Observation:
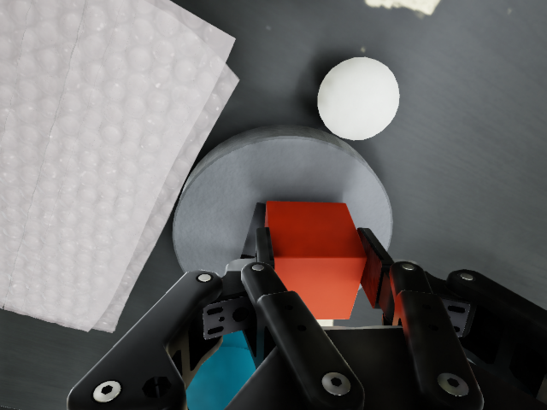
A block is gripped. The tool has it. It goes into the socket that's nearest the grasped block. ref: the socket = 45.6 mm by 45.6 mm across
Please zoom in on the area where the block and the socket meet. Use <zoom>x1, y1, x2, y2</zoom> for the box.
<zoom>190, 120, 430, 360</zoom>
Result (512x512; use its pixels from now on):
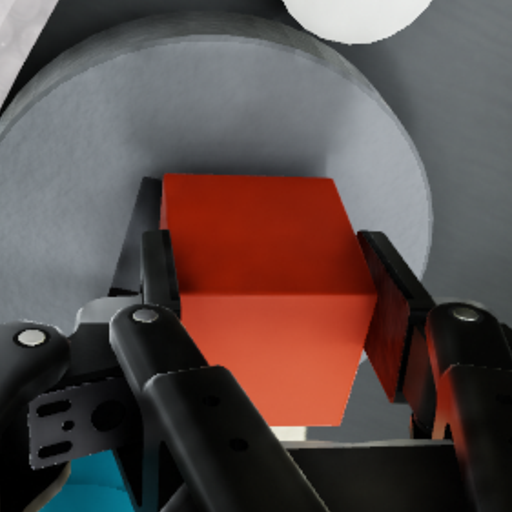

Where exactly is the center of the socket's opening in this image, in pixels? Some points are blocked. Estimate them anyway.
[201, 261]

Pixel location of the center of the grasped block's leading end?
[239, 240]

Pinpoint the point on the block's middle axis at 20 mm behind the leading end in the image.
[249, 292]

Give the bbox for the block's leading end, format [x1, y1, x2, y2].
[154, 171, 333, 300]

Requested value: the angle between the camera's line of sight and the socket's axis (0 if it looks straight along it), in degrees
36

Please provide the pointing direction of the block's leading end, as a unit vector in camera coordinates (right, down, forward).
[-0.06, -0.57, 0.82]

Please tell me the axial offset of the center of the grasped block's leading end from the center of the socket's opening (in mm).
4.6

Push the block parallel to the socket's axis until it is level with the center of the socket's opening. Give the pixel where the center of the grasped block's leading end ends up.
[237, 231]

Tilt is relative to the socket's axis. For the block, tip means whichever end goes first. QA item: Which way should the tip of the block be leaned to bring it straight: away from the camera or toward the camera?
The tip should be leaned 6° away from the camera.

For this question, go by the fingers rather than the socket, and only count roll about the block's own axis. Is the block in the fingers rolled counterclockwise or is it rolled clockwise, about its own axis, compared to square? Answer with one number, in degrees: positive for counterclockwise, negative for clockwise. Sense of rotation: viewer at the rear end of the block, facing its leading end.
-1

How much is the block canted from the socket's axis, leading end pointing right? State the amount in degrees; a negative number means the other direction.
1

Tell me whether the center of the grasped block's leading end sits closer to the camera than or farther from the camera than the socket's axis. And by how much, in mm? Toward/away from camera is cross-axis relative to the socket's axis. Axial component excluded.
7.9 mm closer

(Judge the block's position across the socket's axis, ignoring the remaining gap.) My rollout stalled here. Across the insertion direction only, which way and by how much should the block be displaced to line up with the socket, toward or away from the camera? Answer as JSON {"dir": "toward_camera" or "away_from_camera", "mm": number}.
{"dir": "away_from_camera", "mm": 7.9}

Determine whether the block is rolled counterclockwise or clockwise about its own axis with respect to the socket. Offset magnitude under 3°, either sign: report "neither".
Counterclockwise

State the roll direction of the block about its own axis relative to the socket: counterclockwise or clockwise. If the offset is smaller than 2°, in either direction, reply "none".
Counterclockwise

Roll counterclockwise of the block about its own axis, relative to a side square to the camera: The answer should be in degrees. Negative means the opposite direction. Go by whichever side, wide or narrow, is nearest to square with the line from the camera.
-15
